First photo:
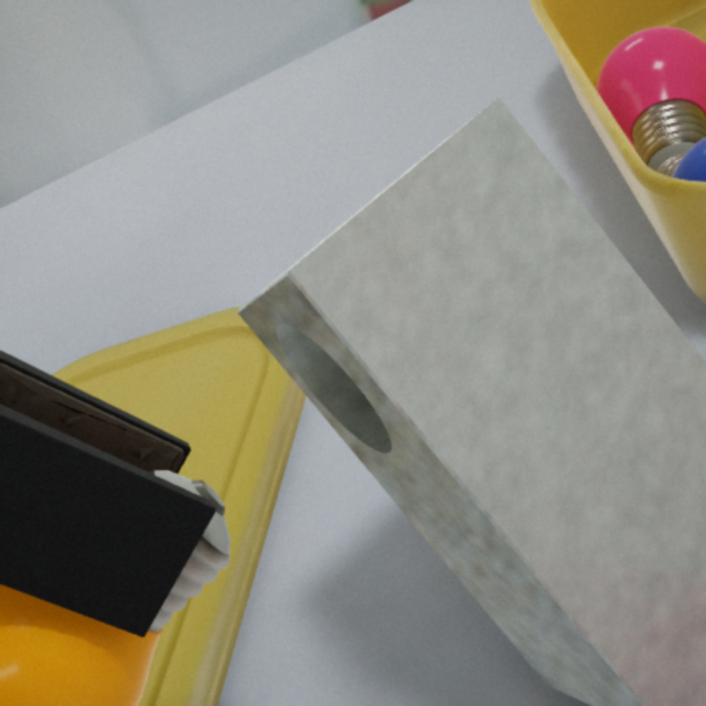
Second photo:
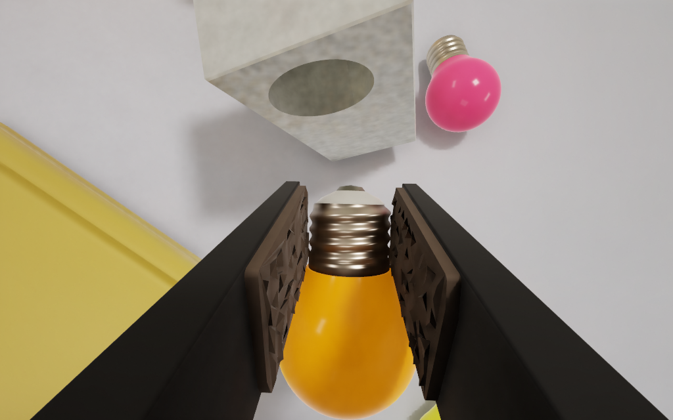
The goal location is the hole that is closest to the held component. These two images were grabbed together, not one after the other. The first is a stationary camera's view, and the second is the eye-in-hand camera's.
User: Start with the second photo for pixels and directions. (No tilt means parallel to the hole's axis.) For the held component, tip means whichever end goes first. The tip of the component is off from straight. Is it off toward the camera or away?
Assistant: toward
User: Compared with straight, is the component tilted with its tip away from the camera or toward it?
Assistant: It's tilted with its tip toward the camera.
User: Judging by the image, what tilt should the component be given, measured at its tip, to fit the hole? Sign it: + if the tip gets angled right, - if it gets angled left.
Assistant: -12°
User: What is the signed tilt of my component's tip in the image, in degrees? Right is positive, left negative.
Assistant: 12°
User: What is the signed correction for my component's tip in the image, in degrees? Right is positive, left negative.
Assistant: -12°
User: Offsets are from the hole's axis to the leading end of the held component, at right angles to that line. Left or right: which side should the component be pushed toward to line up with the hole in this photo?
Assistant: left
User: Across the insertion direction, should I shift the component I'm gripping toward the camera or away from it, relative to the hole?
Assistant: I should shift it away from the camera.
